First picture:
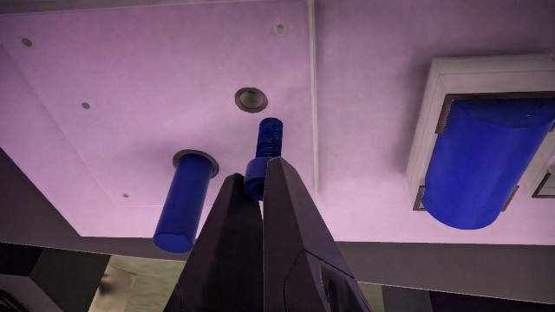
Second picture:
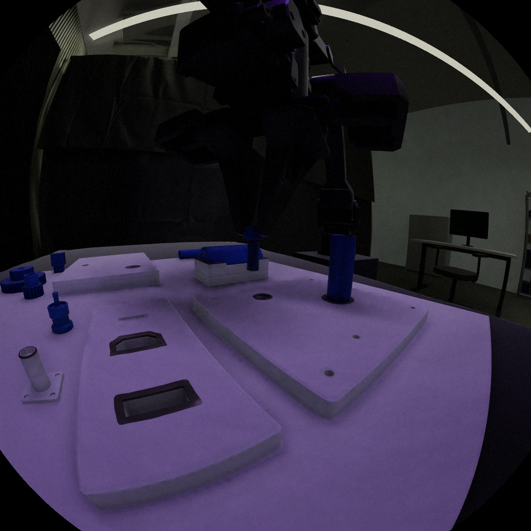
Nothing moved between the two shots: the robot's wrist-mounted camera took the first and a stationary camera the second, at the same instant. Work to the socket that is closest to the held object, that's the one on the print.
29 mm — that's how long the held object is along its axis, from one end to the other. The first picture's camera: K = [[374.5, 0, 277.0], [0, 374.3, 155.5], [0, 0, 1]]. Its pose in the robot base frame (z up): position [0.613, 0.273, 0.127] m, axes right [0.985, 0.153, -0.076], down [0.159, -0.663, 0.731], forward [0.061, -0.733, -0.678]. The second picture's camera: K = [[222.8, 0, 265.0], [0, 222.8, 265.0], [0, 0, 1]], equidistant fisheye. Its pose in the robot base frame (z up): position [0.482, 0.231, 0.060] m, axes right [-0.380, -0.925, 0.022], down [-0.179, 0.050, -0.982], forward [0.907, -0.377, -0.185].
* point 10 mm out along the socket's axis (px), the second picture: [262, 281]
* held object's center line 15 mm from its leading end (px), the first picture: [267, 157]
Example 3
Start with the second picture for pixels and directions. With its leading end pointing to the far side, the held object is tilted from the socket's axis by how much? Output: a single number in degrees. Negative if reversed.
-1
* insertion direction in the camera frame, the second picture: [-0.02, 0.98, 0.19]
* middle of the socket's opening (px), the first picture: [251, 100]
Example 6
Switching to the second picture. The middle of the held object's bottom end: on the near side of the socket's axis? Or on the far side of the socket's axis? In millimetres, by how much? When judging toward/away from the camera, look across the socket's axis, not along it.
7 mm to the far side
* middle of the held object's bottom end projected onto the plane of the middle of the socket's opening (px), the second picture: [252, 293]
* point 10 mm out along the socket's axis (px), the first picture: [247, 117]
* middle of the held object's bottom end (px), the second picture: [252, 270]
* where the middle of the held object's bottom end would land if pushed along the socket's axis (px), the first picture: [275, 96]
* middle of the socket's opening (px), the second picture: [262, 296]
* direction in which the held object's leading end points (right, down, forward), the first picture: [0.07, -0.75, 0.66]
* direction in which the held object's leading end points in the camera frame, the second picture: [-0.05, 0.98, 0.17]
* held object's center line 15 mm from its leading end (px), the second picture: [253, 247]
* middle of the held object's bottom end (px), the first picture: [271, 124]
